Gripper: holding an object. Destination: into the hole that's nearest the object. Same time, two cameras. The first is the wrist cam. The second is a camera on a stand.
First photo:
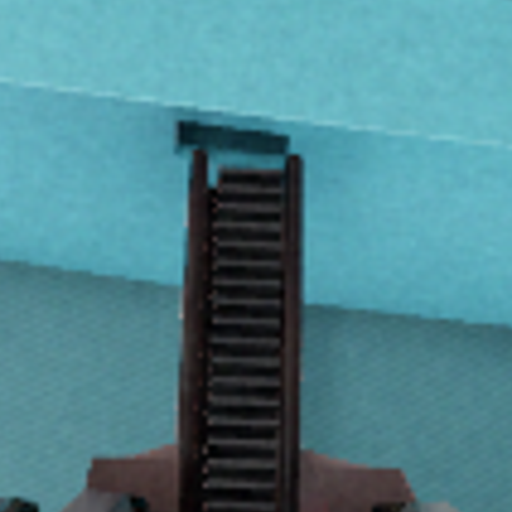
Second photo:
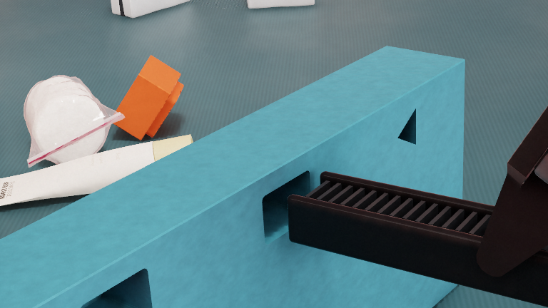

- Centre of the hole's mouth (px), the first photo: (231, 146)
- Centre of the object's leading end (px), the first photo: (245, 166)
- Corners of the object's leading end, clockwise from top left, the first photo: (191, 146), (304, 151), (295, 185), (188, 179)
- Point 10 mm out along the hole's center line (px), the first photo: (224, 194)
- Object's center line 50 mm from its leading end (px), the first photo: (236, 428)
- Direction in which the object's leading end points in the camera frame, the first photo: [0.07, -0.83, 0.56]
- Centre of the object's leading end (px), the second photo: (305, 205)
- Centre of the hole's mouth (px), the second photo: (287, 207)
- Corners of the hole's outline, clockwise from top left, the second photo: (261, 197), (309, 169), (311, 215), (265, 246)
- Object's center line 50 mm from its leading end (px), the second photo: (476, 244)
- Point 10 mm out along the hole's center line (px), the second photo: (316, 215)
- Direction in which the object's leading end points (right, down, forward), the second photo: [-0.84, -0.17, 0.52]
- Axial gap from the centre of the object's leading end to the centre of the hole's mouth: 0.40 cm
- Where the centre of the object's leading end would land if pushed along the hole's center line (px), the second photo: (294, 201)
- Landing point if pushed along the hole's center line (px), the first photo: (247, 147)
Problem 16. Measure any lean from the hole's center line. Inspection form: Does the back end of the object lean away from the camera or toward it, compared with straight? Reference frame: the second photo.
The back end leans 4.7° away from the camera.
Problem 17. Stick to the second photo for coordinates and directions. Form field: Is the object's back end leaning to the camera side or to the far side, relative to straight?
The back end leans 4.7° to the far side.
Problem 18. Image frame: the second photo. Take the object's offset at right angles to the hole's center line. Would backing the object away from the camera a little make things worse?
Yes
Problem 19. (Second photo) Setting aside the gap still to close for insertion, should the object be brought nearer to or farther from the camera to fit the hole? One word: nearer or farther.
nearer
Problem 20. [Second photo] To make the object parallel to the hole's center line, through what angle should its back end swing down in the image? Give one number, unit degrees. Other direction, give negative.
3.3
